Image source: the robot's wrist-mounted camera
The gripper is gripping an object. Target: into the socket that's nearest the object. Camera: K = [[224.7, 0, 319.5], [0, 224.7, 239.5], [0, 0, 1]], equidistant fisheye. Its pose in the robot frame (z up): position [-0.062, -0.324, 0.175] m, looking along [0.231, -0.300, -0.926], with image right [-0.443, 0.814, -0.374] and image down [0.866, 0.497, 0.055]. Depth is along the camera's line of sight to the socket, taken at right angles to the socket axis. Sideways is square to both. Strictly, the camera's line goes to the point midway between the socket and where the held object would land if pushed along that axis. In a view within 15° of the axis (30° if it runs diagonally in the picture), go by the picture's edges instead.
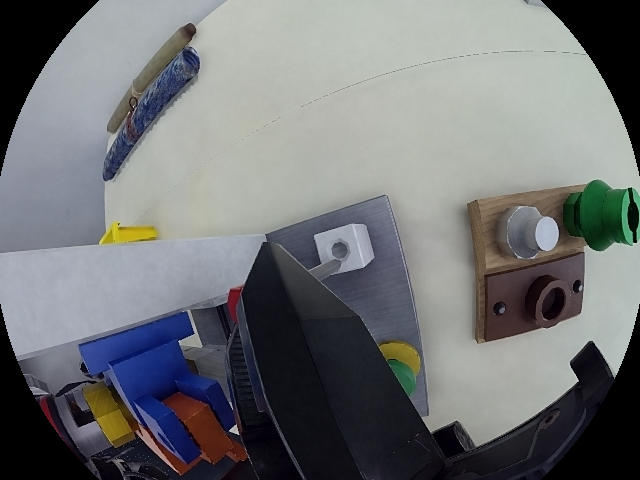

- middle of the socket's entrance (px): (338, 250)
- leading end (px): (339, 262)
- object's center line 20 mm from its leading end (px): (317, 273)
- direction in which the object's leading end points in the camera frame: [0.56, -0.17, 0.81]
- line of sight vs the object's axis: 33.2 deg
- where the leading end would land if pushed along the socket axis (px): (342, 261)

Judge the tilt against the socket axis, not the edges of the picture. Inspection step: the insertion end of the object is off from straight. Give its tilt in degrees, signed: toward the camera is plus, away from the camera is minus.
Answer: 13.9°

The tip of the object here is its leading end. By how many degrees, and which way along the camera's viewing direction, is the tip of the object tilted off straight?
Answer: 13.9° toward the camera

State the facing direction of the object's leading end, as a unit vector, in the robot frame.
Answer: [-0.21, 0.13, -0.97]

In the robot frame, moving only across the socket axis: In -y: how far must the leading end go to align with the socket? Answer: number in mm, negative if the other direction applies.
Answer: 4.7

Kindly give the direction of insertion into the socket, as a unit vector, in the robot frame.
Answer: [0.00, 0.00, -1.00]

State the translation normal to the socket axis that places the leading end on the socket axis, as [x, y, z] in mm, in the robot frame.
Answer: [-3.8, -4.7, 0.0]

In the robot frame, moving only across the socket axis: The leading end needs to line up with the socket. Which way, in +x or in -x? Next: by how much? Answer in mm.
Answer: -x, 3.8 mm

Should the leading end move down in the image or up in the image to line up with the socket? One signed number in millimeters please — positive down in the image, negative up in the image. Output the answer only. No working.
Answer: -6.0

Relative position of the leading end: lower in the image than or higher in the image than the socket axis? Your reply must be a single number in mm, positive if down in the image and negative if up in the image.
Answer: 6.0
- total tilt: 14.0 deg
